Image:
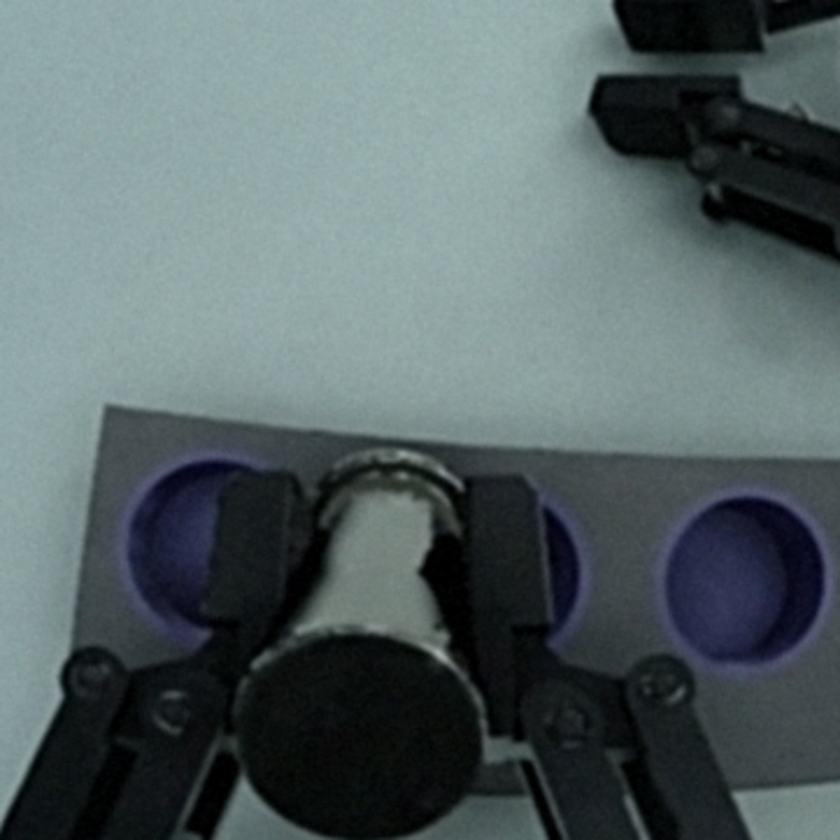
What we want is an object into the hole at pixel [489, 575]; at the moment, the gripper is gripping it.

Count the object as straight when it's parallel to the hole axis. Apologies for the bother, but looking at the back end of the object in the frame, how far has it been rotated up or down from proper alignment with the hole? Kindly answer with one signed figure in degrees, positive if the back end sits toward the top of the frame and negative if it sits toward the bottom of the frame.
-18°

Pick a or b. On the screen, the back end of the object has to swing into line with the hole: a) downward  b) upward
b

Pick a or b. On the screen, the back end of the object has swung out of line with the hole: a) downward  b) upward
a

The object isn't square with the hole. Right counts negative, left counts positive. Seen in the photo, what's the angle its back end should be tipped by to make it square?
-3°

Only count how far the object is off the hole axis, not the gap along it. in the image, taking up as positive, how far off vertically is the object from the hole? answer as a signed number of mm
+5.5 mm

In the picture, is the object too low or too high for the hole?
It's too high in the picture.

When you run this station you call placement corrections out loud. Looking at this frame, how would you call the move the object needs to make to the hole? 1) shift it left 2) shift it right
2

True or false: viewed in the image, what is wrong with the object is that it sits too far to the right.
False
